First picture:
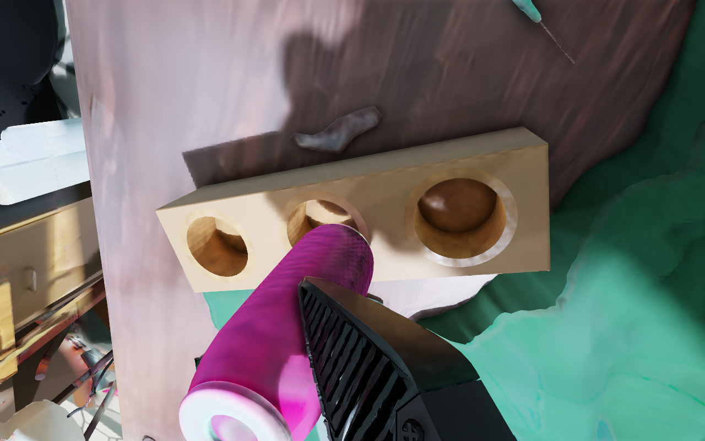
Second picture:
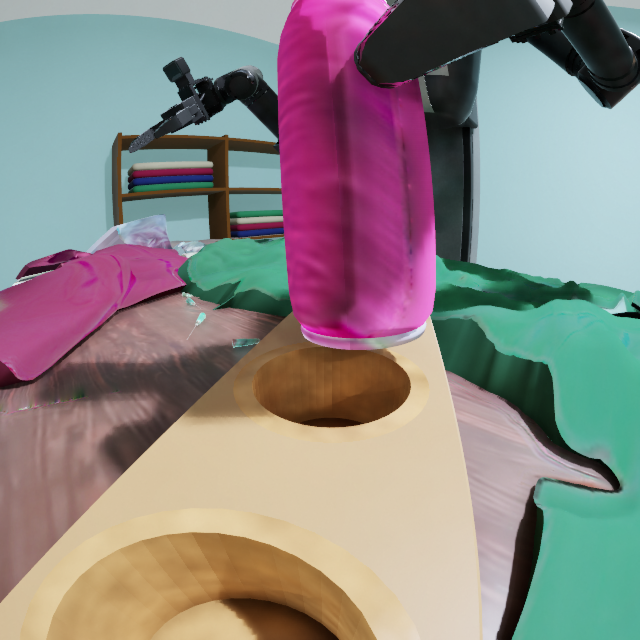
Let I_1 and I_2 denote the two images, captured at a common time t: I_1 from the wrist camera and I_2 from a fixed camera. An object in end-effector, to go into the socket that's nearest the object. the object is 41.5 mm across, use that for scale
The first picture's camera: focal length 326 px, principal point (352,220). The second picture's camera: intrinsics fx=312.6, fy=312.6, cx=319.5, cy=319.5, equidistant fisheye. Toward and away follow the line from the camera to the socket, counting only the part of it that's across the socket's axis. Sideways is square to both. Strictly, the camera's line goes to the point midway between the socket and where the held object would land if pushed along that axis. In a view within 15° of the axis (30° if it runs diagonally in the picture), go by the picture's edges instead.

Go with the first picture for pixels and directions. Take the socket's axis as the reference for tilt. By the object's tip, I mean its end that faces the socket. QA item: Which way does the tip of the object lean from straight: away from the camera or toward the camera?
The tip leans 5° away from the camera.
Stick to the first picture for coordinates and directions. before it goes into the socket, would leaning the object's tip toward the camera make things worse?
no
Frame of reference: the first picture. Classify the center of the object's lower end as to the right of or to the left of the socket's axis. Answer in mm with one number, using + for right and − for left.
+13
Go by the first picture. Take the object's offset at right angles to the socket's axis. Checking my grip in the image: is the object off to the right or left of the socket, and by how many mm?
Right, 13 mm
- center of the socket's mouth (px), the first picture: (322,235)
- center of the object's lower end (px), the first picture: (338,254)
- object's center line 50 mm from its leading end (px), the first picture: (306,309)
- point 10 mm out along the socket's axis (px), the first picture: (316,244)
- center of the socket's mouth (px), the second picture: (331,378)
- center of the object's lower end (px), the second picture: (363,327)
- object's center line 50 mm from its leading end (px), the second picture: (354,154)
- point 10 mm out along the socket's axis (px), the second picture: (331,345)
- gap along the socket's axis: 11 mm
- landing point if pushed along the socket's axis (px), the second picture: (362,362)
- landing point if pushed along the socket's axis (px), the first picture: (344,245)
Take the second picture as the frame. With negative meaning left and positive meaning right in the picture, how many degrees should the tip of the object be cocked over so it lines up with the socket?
-3°
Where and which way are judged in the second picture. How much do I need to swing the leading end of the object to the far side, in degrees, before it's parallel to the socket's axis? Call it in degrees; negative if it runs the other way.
+3
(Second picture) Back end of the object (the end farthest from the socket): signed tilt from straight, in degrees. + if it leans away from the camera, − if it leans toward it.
3°
